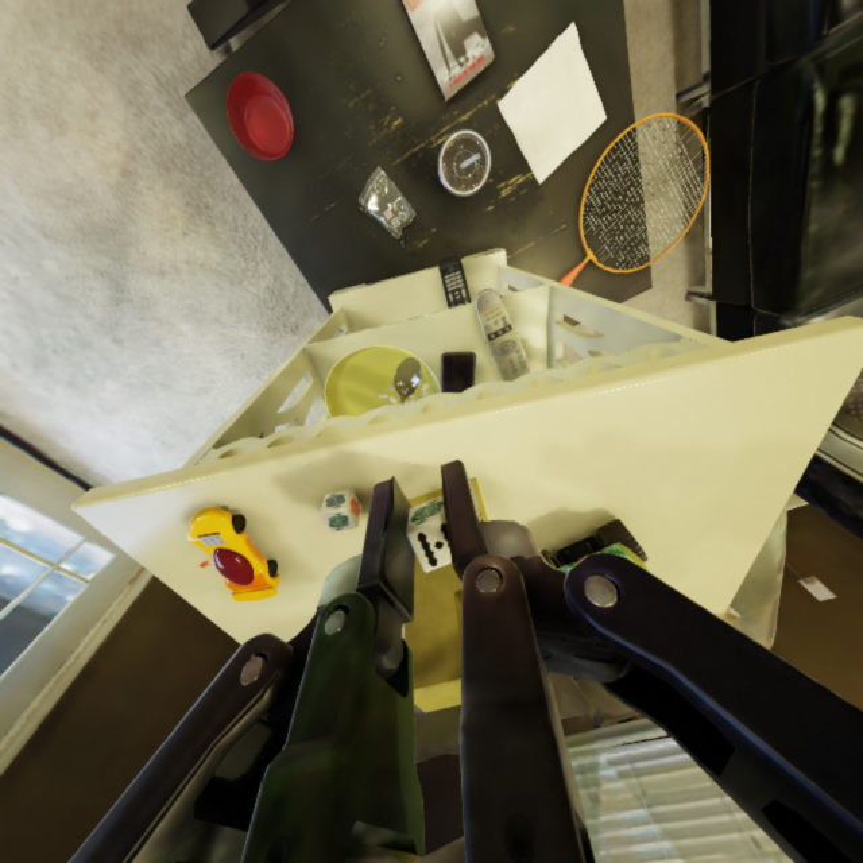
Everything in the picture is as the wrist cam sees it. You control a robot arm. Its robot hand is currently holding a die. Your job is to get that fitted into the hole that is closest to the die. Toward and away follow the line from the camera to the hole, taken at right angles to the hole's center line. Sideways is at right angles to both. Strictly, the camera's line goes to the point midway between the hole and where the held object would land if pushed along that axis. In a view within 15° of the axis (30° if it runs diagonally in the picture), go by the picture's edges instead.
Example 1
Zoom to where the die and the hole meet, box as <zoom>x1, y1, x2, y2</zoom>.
<zoom>320, 480, 550, 710</zoom>
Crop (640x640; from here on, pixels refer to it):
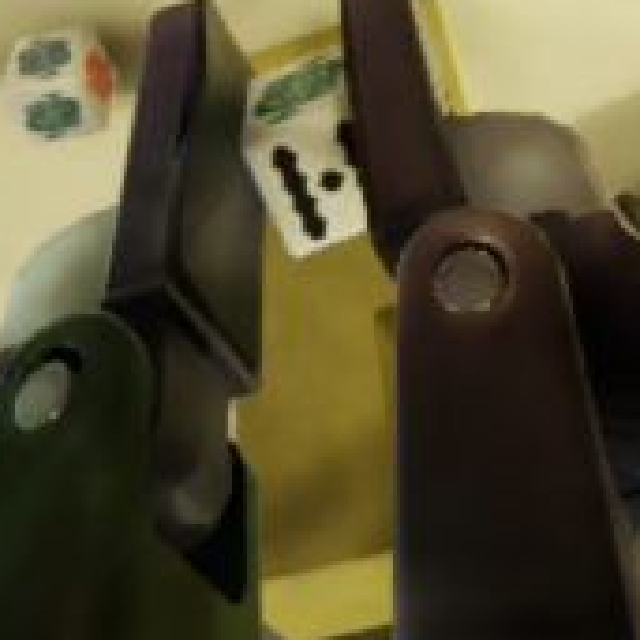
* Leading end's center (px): (348, 197)
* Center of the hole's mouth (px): (437, 352)
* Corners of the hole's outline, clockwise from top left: (372, 309), (480, 278), (511, 402), (388, 434)
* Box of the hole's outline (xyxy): [372, 278, 511, 434]
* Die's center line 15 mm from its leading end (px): (304, 93)
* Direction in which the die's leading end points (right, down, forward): [0.36, 0.91, 0.22]
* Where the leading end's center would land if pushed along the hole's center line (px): (425, 327)

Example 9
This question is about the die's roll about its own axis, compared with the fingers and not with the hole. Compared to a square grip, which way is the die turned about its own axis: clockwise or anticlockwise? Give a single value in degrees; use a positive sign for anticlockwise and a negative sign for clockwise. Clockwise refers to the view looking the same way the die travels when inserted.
+9.3

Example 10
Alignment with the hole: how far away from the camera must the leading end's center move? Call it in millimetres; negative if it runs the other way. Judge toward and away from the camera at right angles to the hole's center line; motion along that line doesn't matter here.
-3.9

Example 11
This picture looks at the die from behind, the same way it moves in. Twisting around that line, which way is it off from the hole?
Counterclockwise.

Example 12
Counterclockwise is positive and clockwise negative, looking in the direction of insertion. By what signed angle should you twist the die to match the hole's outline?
-8.1°

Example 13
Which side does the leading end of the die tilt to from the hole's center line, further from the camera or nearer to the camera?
Nearer

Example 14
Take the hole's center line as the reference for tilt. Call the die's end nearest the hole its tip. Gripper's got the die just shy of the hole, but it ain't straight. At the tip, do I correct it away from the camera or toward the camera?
Away
